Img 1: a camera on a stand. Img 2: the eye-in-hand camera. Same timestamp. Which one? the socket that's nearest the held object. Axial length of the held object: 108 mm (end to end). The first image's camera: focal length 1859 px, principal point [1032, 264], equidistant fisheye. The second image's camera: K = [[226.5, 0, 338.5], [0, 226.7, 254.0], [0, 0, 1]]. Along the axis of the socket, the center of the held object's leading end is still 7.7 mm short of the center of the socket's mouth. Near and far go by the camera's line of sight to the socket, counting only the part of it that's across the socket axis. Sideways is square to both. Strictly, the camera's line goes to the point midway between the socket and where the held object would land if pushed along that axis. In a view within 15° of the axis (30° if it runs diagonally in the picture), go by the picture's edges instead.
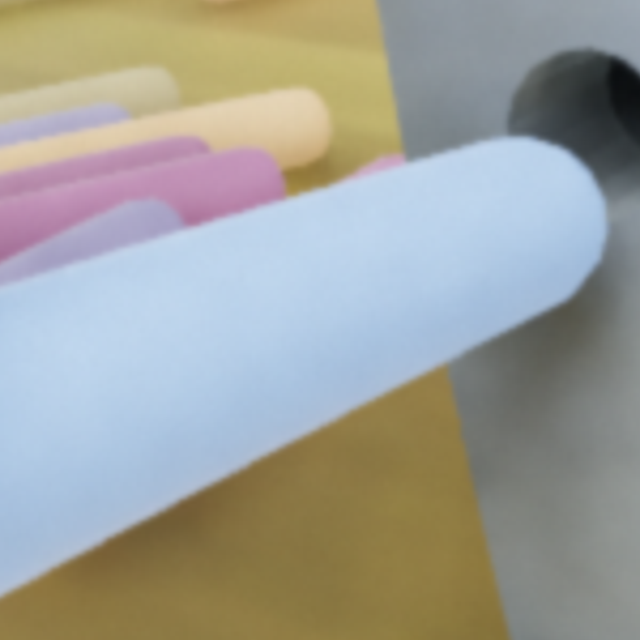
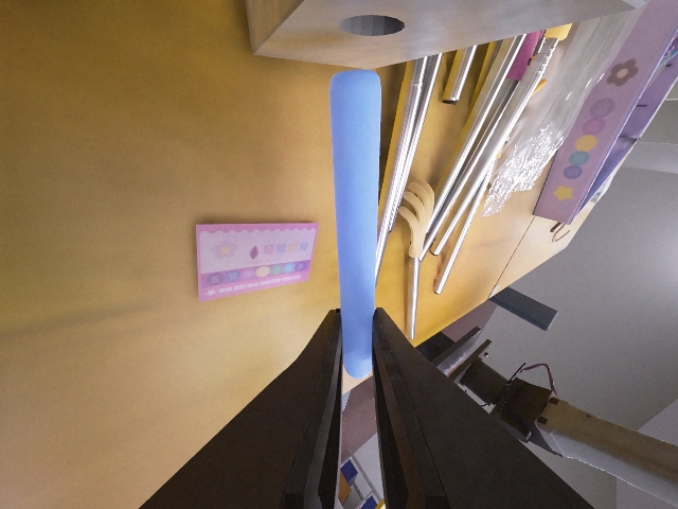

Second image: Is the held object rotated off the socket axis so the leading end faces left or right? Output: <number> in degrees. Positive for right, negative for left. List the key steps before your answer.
Leading end at [354, 75]
50 mm back along its center line: [356, 259]
If it were straight, that would be at [345, 253]
The difference has a component of 11.9 px right
At about 2.88 px/mm, that's 11.9 / 2.88 = 4.1 mm
Its back end leans asin(4.1 / 50) = 5° that way, so its leading end points left
=> -5

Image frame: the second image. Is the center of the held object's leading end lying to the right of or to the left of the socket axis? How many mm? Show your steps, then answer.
Leading end at [354, 75], socket at [371, 26]
Gap along the axis ≈ 7.7 mm
Pushed straight in, it lands at [356, 30]
Its miss has a component of 14.4 px left
Scale that way ≈ 4.68 px/mm
Offset = 14.4 / 4.68 = 3.1 mm
=> Left, 3.1 mm

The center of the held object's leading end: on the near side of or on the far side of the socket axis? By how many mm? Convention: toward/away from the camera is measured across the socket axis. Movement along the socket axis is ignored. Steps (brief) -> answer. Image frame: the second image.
The second image: leading end at [354, 75], socket at [371, 26]
The first image: leading end at [537, 217], socket at [587, 136]
Let g be the gap along the axis, d the offset away from the second image's camera, and s the offset to the right in the second image
s ≈ -3.1 mm
In the second image it looks 8.2 mm out along the axis: 0.97 g + 0.23 d + 0.01 s = 8.2
In the first image it looks 3.3 mm across the axis (down is positive): 0.99 d - 0.17 s = 3.3
Solving: g = 7.8 mm, d = 2.8 mm
=> Far side, 2.8 mm

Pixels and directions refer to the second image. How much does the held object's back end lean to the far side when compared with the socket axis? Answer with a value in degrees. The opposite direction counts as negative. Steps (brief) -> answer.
Leading end at [354, 75]
50 mm back along its center line: [356, 259]
If it were straight, that would be at [345, 253]
The difference has a component of 5.6 px to the near side
At about 1.55 px/mm, that's 5.6 / 1.55 = 3.6 mm
Its back end leans asin(3.6 / 50) = 4° that way, so its leading end points to the far side
=> -4
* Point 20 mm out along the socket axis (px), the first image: [459, 208]
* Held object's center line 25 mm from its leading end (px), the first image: [359, 288]
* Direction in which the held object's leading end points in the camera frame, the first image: [0.19, -0.19, 0.96]
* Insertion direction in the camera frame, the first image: [0.21, -0.29, 0.93]
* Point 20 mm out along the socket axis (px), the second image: [363, 134]
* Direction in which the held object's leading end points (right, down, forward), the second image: [-0.05, -0.89, -0.46]
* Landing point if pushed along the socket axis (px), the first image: [582, 189]

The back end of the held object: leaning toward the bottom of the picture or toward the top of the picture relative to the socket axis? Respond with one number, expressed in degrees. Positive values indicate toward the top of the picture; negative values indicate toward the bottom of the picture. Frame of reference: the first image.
+5

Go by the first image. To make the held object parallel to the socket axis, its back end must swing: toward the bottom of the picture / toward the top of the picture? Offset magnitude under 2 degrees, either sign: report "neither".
Down
